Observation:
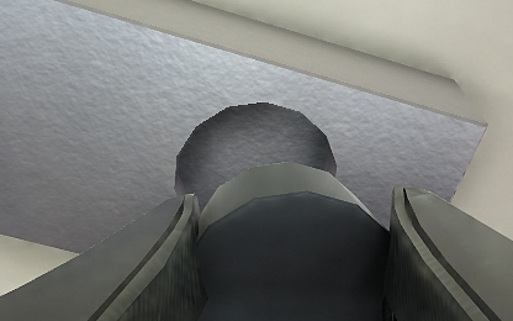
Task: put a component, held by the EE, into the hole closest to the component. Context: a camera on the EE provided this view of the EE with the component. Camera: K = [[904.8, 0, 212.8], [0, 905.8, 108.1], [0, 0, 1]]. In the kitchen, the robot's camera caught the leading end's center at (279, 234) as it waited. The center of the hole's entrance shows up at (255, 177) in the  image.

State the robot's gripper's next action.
Move the component 2 mm left and 5 mm away from the camera. Then slide it straight in.
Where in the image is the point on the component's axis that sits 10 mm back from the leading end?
(290, 285)
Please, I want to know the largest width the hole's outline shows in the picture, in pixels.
162 px
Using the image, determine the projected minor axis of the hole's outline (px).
142 px
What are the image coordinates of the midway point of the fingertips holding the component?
(290, 248)
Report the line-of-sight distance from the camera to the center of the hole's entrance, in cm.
12.2 cm
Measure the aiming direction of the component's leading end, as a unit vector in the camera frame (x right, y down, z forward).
[-0.04, -0.38, 0.92]
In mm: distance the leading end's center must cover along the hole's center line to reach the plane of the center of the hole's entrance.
22 mm
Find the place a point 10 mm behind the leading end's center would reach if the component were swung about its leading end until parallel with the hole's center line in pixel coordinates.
(290, 287)
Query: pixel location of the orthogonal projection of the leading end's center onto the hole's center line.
(272, 270)
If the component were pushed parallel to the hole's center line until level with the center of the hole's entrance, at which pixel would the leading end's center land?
(260, 145)
